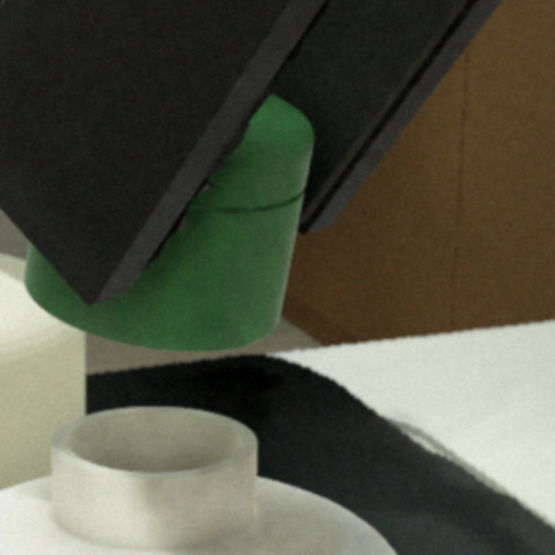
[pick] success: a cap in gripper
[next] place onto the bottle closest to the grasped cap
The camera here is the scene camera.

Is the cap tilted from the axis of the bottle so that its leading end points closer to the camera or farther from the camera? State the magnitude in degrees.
6 degrees farther

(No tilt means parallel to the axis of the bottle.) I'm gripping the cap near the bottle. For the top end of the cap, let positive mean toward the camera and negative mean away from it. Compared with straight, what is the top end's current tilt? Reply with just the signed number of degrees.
6

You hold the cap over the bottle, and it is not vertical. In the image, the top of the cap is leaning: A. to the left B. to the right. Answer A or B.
B

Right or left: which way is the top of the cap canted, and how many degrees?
Right, 8 degrees
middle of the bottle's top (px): (153, 439)
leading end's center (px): (151, 298)
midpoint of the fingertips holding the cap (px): (146, 177)
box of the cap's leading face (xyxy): [23, 248, 278, 353]
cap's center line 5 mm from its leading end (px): (157, 260)
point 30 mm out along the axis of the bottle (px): (155, 209)
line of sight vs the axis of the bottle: 69 degrees
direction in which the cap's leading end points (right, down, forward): [-0.15, 0.92, 0.36]
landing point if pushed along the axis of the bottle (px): (150, 440)
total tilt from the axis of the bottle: 10 degrees
